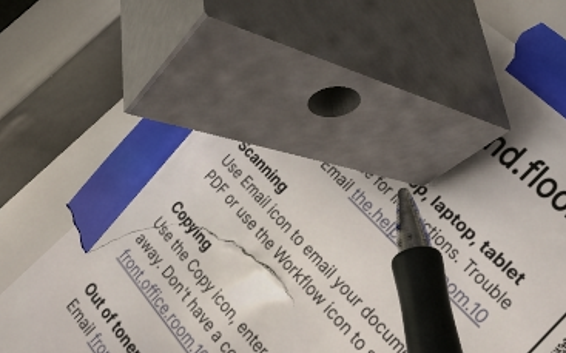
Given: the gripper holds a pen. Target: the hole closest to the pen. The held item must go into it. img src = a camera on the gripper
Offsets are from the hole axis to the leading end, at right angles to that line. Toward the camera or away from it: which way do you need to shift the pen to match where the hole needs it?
Away
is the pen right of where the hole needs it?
yes
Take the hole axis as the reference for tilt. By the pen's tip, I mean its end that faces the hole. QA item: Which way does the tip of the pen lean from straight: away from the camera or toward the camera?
The tip leans 6° away from the camera.
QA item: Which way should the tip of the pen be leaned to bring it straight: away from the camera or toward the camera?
The tip should be leaned 6° toward the camera.
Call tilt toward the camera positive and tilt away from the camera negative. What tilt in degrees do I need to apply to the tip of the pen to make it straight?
+6°
